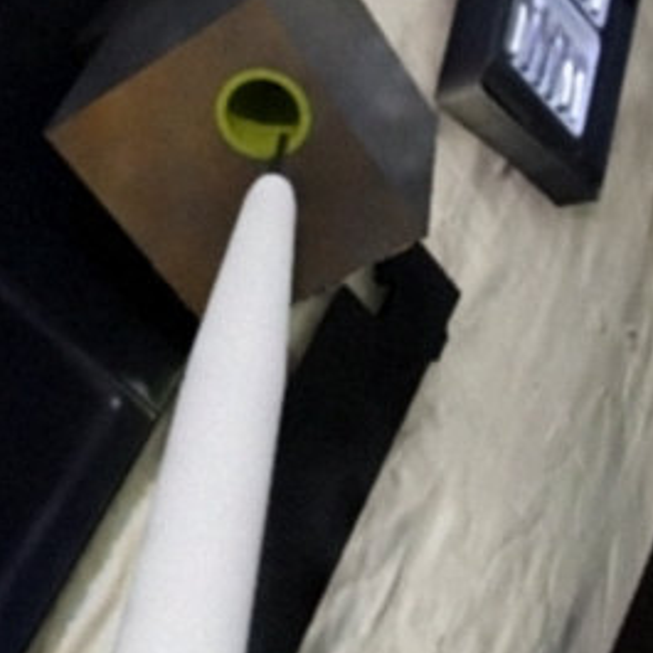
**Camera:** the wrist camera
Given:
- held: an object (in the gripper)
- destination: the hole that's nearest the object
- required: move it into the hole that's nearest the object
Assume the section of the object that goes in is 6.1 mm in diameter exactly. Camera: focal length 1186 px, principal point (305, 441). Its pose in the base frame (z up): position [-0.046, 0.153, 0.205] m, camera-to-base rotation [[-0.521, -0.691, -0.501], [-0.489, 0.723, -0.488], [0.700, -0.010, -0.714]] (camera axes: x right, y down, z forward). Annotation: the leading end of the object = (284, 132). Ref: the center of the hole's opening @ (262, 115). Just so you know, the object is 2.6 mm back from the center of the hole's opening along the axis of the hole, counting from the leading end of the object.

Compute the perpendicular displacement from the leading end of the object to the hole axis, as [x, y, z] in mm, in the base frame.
[3.0, 1.1, -2.2]
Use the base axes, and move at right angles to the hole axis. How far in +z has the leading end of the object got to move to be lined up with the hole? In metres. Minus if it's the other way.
-0.002
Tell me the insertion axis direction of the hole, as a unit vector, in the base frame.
[0.00, -0.89, -0.45]
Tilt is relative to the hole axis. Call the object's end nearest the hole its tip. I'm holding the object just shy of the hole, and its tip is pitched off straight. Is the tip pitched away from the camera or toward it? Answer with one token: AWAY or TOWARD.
AWAY
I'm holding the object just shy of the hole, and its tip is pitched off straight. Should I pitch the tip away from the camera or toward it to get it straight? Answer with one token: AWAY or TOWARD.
TOWARD
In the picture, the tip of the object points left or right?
left
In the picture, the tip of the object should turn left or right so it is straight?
right
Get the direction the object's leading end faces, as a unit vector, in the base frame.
[0.00, -0.86, -0.50]
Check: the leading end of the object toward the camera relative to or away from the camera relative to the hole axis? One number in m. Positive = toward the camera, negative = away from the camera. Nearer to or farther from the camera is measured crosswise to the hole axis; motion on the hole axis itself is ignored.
0.000
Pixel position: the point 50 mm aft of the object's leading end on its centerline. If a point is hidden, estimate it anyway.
(247, 317)
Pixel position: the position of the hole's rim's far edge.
(252, 148)
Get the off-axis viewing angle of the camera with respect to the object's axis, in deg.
24 degrees
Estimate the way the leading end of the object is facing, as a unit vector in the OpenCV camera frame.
[0.07, -0.62, 0.78]
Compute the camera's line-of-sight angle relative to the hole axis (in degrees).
26 degrees
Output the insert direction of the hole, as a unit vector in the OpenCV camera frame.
[0.12, -0.64, 0.76]
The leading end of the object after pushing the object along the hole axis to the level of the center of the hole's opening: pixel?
(287, 124)
